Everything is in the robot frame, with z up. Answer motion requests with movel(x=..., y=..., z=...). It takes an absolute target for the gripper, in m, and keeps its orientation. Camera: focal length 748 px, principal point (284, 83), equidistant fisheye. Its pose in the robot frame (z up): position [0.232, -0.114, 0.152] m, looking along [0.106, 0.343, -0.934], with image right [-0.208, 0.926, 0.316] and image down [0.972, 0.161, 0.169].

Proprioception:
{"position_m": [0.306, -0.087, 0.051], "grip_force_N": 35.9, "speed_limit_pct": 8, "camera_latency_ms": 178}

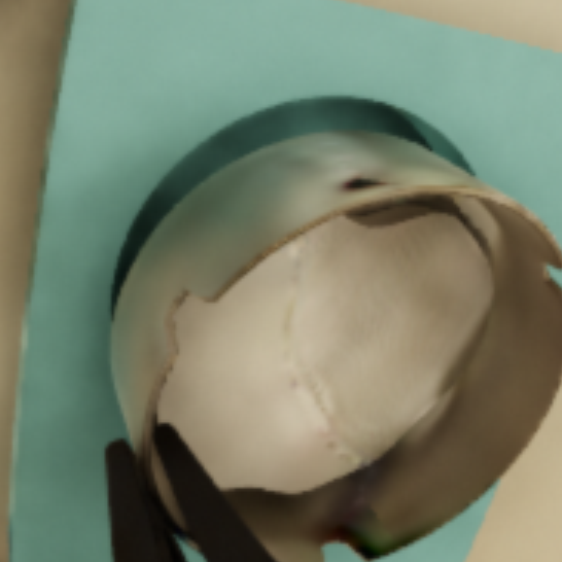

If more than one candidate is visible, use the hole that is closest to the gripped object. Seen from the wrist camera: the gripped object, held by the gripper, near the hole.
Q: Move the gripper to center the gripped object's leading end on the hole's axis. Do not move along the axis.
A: movel(x=0.303, y=-0.085, z=0.051)

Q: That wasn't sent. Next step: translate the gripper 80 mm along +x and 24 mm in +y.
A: movel(x=0.386, y=-0.063, z=0.051)
